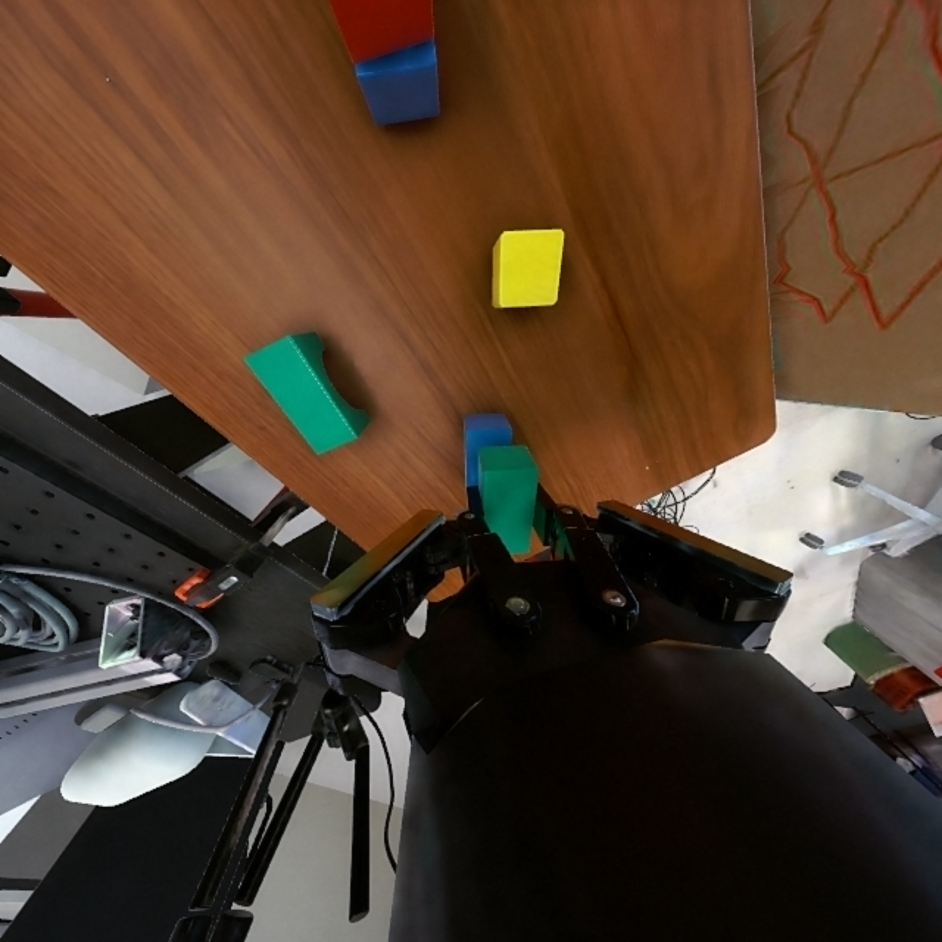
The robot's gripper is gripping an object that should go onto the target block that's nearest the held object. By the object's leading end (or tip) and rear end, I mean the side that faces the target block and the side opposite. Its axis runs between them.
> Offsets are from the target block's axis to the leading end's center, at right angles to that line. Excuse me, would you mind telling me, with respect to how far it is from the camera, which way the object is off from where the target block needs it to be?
Too far from the camera

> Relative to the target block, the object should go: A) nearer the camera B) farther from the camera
A

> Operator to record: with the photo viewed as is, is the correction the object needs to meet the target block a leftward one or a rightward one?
Leftward

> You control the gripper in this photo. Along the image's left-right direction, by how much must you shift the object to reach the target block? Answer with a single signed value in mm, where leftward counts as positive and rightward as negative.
+5.1 mm
